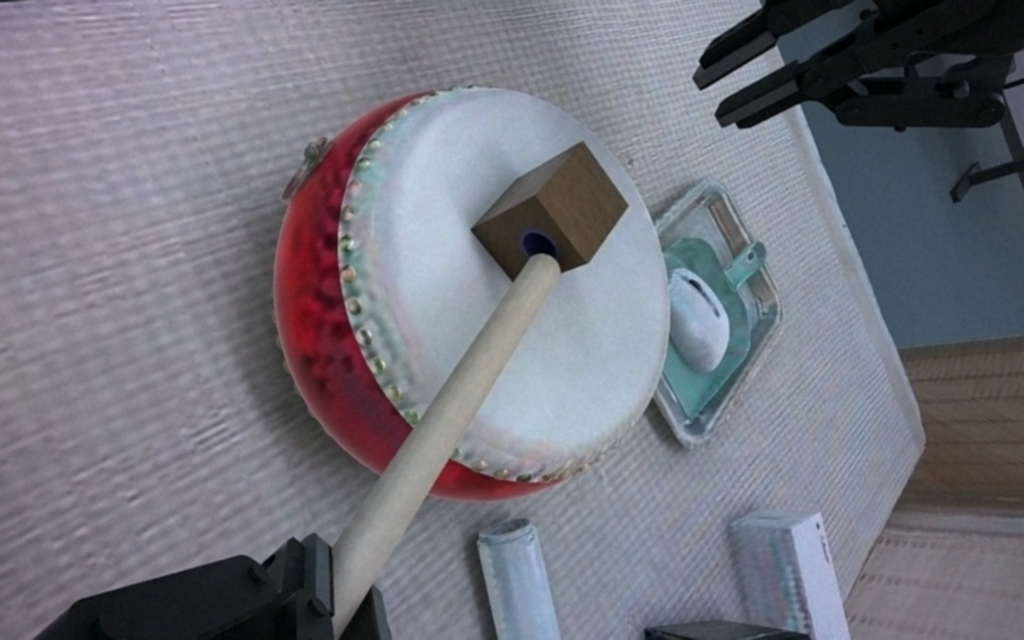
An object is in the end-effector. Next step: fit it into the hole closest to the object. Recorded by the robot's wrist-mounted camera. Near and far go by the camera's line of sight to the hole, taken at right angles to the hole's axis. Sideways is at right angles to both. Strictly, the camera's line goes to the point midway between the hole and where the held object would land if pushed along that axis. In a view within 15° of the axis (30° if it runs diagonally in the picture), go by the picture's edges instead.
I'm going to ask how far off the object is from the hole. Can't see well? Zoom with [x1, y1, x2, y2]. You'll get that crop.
[440, 200, 580, 340]
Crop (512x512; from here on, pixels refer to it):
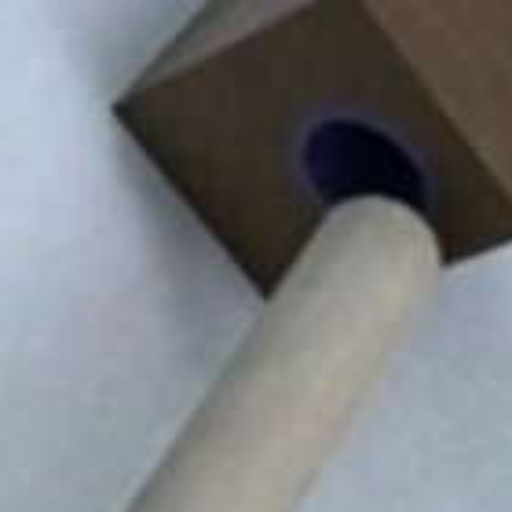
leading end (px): (386, 242)
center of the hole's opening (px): (363, 176)
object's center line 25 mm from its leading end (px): (306, 365)
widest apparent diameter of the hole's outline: 137 px
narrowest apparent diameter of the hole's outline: 91 px
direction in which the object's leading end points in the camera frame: [0.41, -0.63, 0.66]
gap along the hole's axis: 5 mm
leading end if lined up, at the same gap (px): (344, 201)
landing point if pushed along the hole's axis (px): (405, 217)
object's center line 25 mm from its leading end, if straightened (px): (287, 372)

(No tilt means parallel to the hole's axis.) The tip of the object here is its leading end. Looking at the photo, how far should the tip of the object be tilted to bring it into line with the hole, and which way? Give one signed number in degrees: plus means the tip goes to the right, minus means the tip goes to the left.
3°

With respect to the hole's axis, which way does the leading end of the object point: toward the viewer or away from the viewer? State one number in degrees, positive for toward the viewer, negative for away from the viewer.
-7

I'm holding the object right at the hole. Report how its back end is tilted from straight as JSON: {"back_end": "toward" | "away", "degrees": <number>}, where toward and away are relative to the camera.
{"back_end": "toward", "degrees": 7}
